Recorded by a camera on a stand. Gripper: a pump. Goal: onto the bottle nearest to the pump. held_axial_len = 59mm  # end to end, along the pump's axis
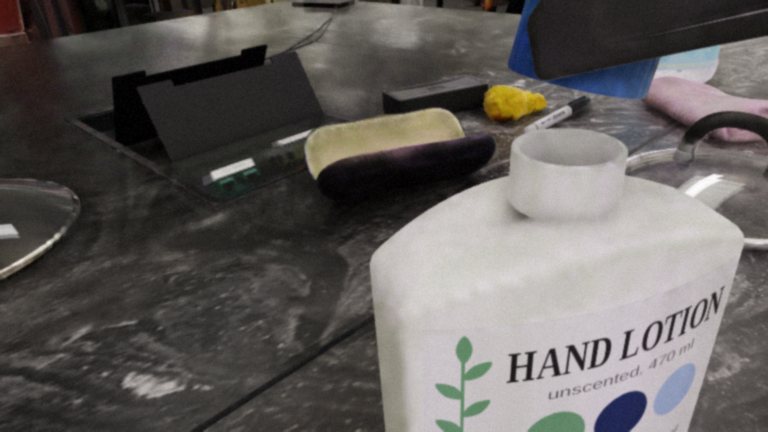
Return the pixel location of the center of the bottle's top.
x=568, y=146

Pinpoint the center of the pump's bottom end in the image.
x=574, y=82

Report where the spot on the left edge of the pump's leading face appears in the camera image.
x=506, y=66

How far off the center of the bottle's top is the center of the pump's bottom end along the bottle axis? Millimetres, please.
16 mm

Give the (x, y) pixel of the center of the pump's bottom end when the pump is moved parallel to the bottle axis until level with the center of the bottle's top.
x=567, y=148

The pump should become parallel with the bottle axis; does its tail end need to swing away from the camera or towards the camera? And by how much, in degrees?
Towards, 9°

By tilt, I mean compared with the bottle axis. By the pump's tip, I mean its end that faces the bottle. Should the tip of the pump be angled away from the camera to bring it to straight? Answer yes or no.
yes

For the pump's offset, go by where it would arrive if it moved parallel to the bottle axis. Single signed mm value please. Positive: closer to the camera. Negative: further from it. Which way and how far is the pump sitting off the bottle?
2

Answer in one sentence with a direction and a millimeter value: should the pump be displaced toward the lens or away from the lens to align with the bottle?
It should be displaced 2 mm away from the lens.

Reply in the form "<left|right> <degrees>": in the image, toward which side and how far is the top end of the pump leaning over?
right 11

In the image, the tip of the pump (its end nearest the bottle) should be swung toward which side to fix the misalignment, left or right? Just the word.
right

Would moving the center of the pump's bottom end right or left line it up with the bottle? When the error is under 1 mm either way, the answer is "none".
none
